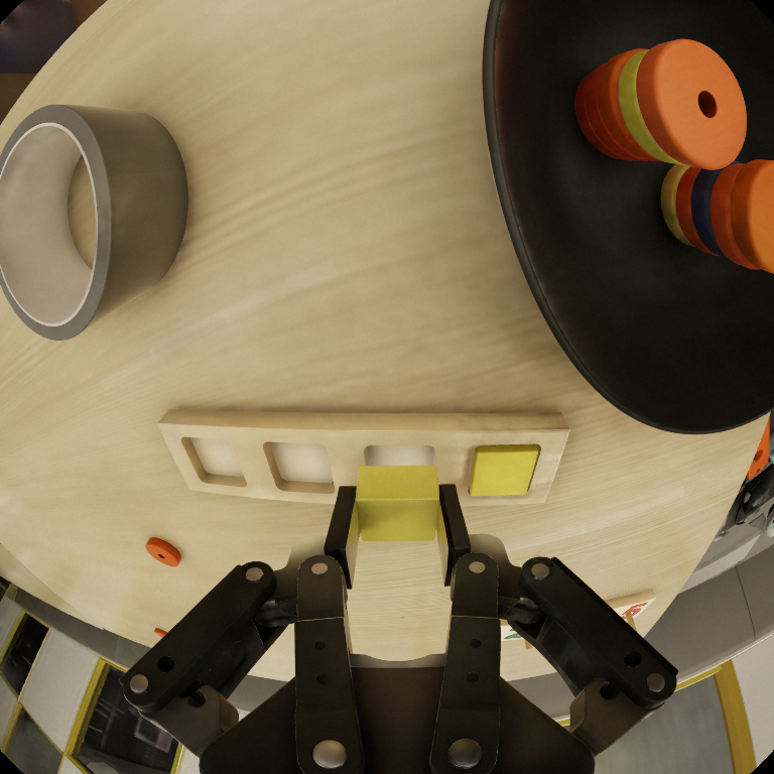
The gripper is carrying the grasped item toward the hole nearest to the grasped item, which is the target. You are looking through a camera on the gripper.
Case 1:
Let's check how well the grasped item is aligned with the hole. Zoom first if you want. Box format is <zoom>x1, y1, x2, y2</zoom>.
<zoom>290, 370, 510, 590</zoom>
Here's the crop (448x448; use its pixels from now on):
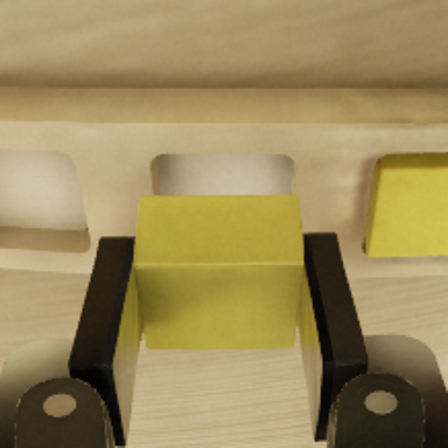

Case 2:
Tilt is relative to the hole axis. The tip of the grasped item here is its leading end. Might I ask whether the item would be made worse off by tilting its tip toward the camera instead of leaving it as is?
Yes

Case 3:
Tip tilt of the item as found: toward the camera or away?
As found, the tip is tilted 3.2° toward the camera.

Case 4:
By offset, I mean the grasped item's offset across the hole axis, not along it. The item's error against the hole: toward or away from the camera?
Toward

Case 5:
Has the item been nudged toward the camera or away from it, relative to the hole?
Toward it

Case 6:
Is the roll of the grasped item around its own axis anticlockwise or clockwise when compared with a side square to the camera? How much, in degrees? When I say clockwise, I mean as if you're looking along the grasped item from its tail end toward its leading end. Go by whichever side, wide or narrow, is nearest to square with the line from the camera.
0.1 degrees anticlockwise

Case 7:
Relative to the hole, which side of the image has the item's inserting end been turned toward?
Left

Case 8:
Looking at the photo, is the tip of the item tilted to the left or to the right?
To the left.

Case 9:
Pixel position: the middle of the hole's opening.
[224, 210]

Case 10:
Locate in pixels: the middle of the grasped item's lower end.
[219, 241]

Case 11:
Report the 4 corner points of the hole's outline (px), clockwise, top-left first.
[148, 153], [296, 154], [291, 259], [161, 257]

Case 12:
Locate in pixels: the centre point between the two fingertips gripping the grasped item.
[219, 265]

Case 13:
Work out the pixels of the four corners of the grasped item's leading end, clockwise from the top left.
[138, 192], [298, 191], [289, 282], [150, 283]

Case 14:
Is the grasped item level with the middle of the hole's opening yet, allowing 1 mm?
no

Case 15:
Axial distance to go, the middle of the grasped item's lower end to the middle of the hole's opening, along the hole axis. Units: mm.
23.2 mm

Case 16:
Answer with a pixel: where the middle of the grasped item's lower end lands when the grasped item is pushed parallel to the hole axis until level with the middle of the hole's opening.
[224, 166]

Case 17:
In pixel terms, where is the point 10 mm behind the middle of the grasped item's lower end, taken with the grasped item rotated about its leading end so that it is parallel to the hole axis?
[216, 279]
